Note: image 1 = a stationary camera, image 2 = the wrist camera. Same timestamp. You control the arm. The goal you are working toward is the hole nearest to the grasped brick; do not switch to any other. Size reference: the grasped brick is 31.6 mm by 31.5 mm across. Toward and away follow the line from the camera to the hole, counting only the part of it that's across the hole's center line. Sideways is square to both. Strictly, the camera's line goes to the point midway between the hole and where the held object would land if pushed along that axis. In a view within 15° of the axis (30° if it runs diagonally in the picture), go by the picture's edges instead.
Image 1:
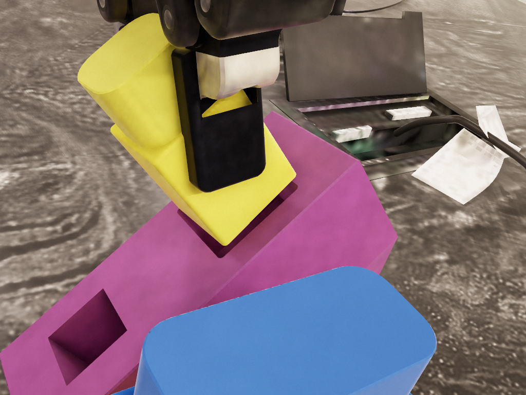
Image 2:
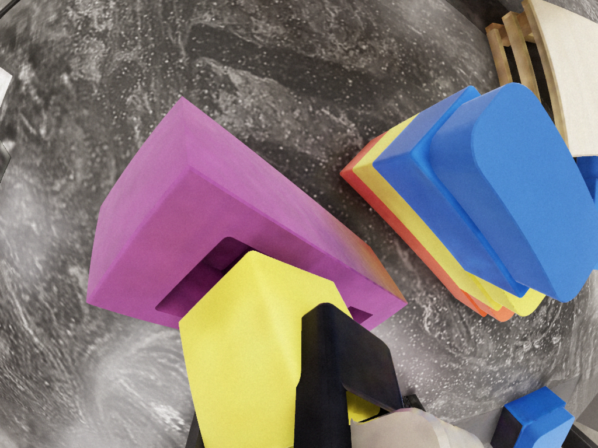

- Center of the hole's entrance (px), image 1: (234, 199)
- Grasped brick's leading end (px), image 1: (234, 191)
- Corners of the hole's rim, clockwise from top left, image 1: (175, 211), (246, 148), (299, 186), (220, 260)
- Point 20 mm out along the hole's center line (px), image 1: (204, 161)
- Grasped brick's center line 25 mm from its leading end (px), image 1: (194, 138)
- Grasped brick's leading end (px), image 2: (257, 303)
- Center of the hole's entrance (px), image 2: (233, 293)
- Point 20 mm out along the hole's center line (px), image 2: (251, 354)
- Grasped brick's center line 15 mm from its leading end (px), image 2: (275, 354)
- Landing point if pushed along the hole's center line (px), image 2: (249, 277)
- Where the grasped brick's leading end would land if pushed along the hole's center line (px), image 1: (247, 208)
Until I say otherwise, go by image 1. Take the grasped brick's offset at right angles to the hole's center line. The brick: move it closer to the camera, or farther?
Farther
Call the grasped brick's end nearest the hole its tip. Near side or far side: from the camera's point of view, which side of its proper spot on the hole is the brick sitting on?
Near side
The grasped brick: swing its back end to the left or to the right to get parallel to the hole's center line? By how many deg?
0°
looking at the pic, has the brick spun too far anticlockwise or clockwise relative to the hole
anticlockwise
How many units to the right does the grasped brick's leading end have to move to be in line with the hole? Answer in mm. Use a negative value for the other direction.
-2
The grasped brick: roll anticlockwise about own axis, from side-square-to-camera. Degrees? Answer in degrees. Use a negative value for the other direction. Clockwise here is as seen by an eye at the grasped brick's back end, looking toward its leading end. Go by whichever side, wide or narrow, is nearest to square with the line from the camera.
11
